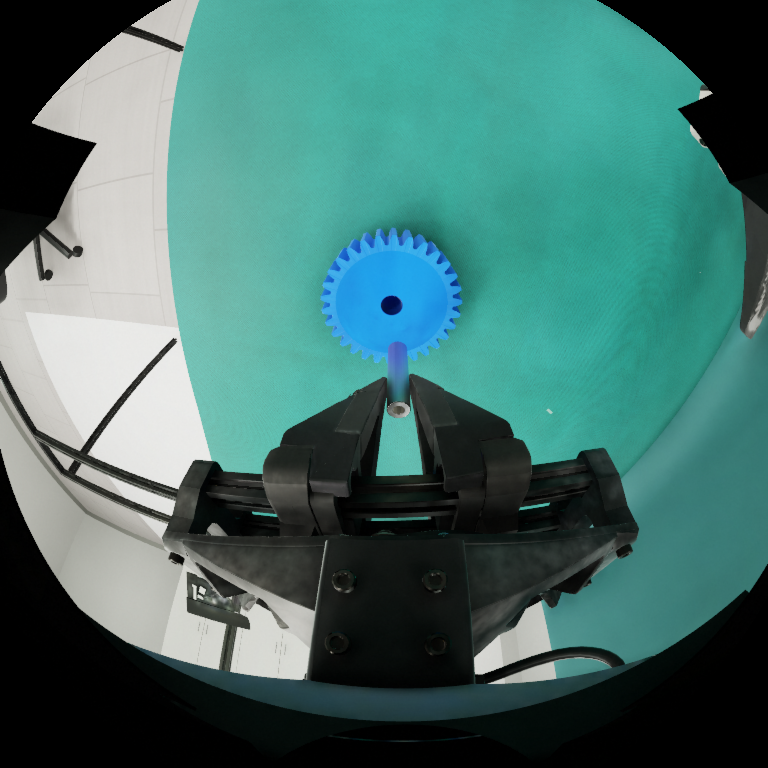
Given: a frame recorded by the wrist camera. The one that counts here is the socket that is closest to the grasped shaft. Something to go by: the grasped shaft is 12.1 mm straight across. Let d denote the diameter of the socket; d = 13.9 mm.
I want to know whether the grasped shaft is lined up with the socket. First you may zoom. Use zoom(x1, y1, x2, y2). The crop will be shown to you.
zoom(340, 260, 490, 410)
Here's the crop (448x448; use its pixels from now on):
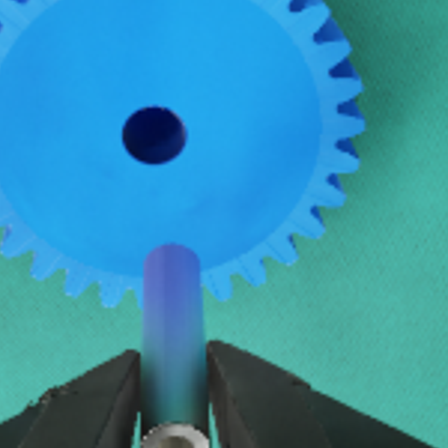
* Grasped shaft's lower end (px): [171, 266]
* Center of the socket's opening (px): [154, 136]
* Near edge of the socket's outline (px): [153, 107]
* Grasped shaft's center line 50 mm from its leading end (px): [175, 434]
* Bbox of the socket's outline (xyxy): [124, 108, 185, 163]
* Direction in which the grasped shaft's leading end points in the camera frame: [0.02, -0.66, 0.75]
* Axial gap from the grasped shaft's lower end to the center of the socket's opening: 28 mm
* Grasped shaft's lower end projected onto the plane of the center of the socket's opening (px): [168, 205]
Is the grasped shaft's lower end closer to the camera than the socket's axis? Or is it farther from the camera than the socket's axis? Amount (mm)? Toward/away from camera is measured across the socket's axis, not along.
Farther, 18 mm
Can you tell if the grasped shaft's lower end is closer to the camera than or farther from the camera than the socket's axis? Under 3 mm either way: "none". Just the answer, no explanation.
Farther
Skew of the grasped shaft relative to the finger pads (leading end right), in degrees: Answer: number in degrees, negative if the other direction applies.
0
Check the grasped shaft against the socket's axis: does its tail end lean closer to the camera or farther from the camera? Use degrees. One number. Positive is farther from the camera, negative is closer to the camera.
3
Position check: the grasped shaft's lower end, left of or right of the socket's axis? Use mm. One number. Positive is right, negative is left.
2
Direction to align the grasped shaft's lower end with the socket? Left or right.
Left
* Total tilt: 3 degrees
